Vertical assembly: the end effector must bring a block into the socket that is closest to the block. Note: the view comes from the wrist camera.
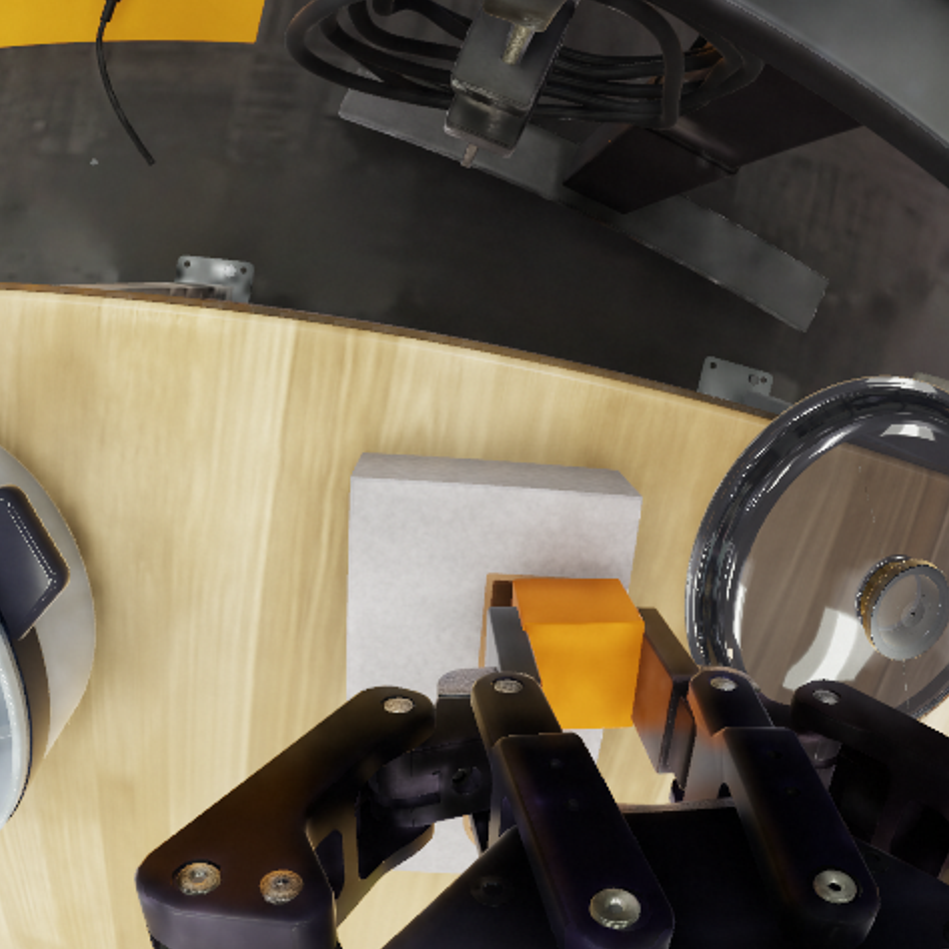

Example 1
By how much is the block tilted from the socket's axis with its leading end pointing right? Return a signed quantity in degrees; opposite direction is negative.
0

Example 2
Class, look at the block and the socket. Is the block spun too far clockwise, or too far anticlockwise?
anticlockwise

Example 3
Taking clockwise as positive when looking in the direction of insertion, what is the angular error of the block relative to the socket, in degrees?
-4°

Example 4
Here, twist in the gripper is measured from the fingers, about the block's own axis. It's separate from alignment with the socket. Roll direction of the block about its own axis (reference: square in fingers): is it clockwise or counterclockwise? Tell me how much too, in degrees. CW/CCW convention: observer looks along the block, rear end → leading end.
counterclockwise, 2°
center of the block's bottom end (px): [563, 628]
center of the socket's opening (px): [542, 635]
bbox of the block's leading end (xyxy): [509, 577, 619, 676]
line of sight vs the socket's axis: 27°
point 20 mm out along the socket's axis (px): [553, 673]
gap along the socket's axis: 1.2 mm
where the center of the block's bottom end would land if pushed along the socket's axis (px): [563, 625]
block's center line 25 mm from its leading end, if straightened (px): [580, 677]
